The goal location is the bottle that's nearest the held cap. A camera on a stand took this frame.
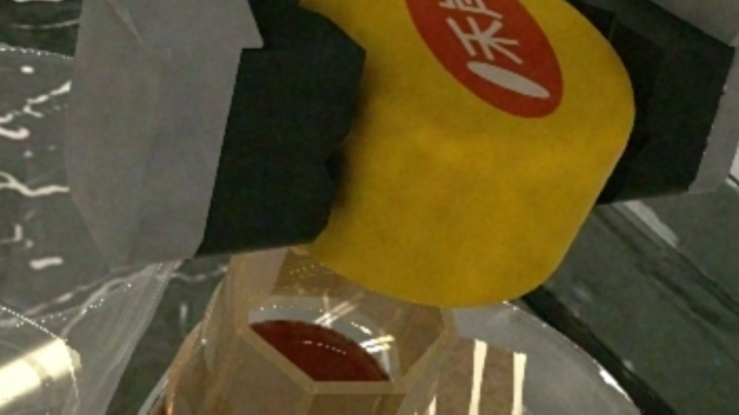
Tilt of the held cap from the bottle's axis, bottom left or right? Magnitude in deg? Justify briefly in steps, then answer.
Bottom at [413, 175]
10 mm back along its center line: [451, 91]
If it were straight, that would be at [447, 95]
The difference has a component of 2.4 px right
At about 11.43 px/mm, that's 2.4 / 11.43 = 0.2 mm
Its back end leans asin(0.2 / 10) = 1° that way, so its bottom points left
=> Left, 1 deg

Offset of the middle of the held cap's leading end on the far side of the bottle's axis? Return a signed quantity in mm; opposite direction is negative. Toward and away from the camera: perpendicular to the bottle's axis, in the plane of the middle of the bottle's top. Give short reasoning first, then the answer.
Bottom at [413, 175], bottle at [346, 294]
Gap along the axis ≈ 24.6 mm
Pushed straight on, it lands at [340, 343]
Its miss has a component of 47.7 px closer to the camera
Scale that way ≈ 7.75 px/mm
Offset = 47.7 / 7.75 = 6.2 mm
=> -6.2

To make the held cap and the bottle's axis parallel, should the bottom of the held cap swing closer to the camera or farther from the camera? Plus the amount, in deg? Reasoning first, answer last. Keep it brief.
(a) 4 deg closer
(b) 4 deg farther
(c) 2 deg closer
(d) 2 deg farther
If it were straight, the held cap would be seen about 48° from end-on
It's seen about 52° from end-on
Its back end leans 52 - 48 = 4° farther from the camera, so its bottom points closer to the camera
=> b
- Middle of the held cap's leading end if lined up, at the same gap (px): [415, 129]
